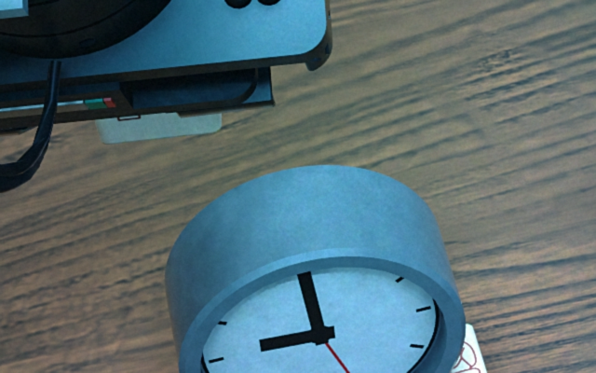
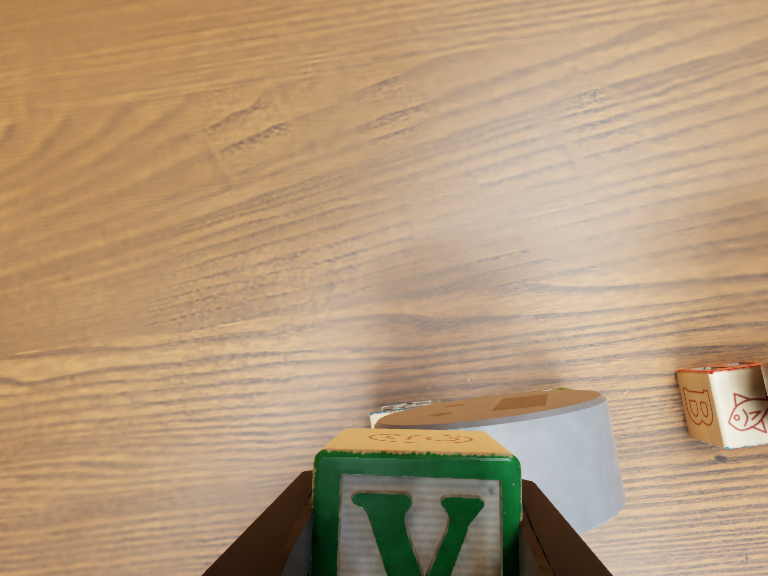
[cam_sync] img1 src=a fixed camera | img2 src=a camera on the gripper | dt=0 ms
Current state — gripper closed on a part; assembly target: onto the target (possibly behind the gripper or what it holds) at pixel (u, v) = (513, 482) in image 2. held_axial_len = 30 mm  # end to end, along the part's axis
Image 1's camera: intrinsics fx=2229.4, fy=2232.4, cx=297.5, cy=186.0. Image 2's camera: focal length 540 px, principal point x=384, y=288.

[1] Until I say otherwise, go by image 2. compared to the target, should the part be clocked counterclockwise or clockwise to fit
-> counterclockwise
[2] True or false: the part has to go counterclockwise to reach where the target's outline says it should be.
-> True.
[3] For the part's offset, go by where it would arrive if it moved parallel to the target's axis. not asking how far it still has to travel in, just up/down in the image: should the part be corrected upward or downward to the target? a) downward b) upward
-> a
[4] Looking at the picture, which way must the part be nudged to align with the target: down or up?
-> Down
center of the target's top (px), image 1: x=292, y=210
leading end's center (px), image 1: x=162, y=98
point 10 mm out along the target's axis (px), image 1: x=286, y=183
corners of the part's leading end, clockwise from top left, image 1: x=105, y=65, x=223, y=52, x=222, y=133, x=100, y=147
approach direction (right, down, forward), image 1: [0.15, 0.69, 0.71]
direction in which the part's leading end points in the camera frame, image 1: [0.14, 0.70, 0.70]
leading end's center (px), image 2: x=414, y=508
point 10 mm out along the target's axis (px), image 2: x=520, y=491
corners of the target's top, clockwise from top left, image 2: x=470, y=424, x=535, y=415, x=557, y=541, x=490, y=550
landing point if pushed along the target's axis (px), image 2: x=415, y=466
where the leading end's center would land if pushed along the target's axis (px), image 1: x=192, y=212
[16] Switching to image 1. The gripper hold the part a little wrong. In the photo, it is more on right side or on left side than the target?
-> Left side
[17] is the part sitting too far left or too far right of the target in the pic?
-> too far left
